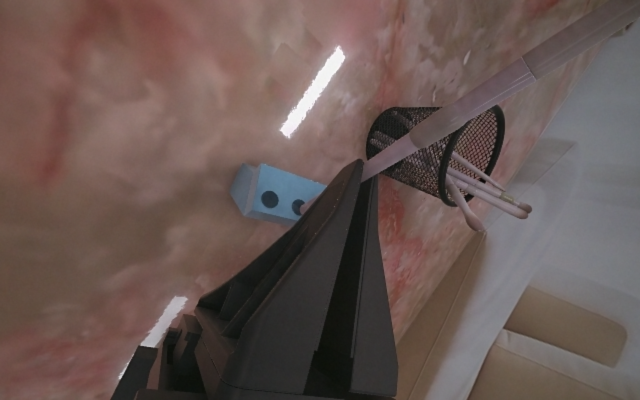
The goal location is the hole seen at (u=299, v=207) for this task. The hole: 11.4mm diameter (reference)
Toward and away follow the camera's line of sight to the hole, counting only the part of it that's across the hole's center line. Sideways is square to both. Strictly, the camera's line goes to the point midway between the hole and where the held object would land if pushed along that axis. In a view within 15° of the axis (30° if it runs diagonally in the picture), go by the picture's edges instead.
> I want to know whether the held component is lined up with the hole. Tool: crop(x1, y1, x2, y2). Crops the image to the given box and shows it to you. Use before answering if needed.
crop(230, 170, 330, 270)
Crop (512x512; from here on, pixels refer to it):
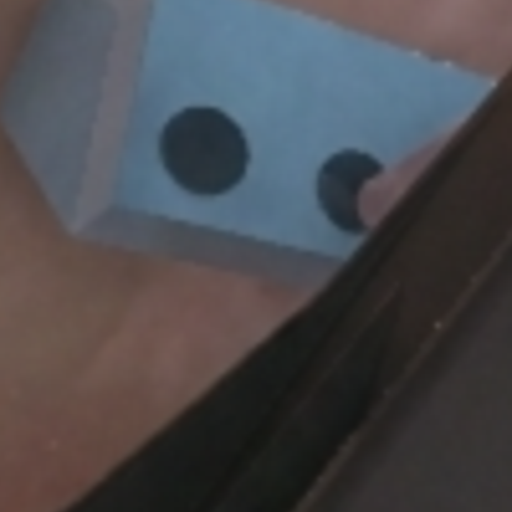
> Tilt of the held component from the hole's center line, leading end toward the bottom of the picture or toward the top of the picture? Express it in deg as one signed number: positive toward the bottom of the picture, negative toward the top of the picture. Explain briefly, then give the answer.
Leading end at (370, 212)
10 mm back along its center line: (414, 184)
If it were straight, that would be at (412, 192)
The difference has a component of 6.8 px toward the top of the picture
At about 8.88 px/mm, that's 6.8 / 8.88 = 0.8 mm
Its back end leans asin(0.8 / 10) = 5° that way, so its leading end points toward the bottom of the picture
Answer: +5
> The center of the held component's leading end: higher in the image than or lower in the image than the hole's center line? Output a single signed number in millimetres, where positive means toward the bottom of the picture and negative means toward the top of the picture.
+3.1
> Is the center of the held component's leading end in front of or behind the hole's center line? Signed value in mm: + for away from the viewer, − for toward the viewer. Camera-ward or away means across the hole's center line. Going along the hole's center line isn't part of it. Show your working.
Leading end at (370, 212), hole at (355, 191)
Gap along the axis ≈ 12.9 mm
Pushed straight in, it lands at (322, 233)
Its miss has a component of 48.2 px toward the viewer
Scale that way ≈ 6.7 px/mm
Offset = 48.2 / 6.7 = 7.2 mm
Answer: -7.2
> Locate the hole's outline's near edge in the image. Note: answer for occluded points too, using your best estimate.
(321, 207)
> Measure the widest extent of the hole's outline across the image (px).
87
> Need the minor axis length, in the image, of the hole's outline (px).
74
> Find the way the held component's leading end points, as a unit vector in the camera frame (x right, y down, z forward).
[-0.56, 0.35, 0.75]
